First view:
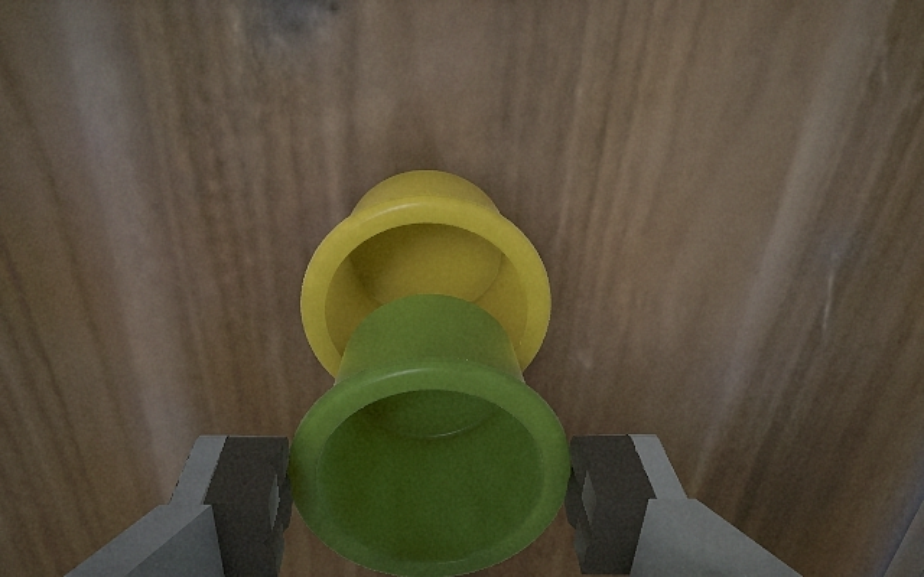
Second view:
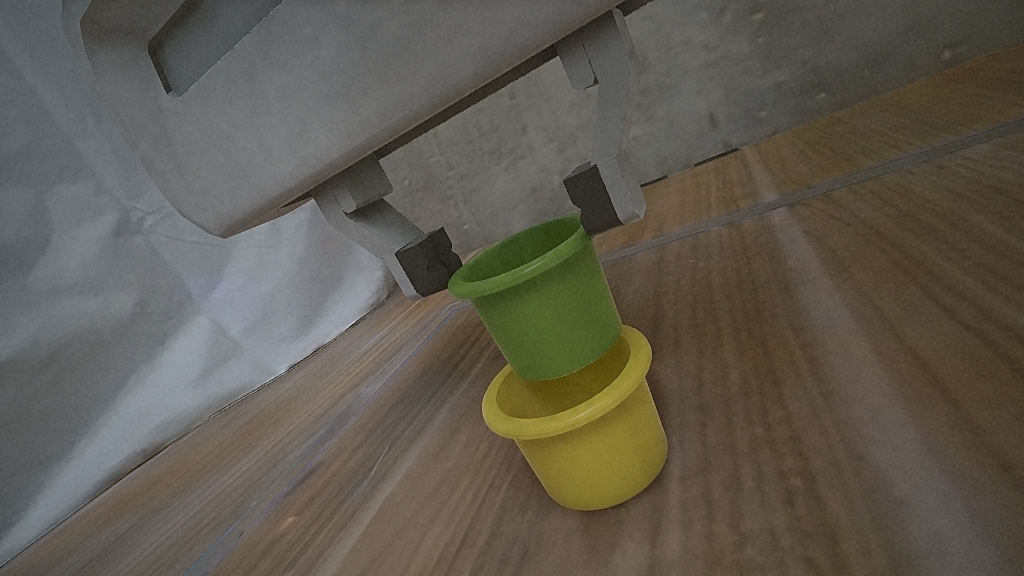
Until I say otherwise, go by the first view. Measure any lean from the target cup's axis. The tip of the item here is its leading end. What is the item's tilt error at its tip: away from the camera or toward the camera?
The tip is off by 2° away from the camera.
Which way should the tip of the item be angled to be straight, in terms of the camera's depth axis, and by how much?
Toward the camera, 2°
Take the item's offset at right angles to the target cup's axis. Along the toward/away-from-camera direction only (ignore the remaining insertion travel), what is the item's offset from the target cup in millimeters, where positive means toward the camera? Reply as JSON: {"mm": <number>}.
{"mm": -13.1}
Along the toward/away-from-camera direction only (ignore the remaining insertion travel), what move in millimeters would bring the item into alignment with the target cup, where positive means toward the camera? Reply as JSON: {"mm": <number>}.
{"mm": 13.1}
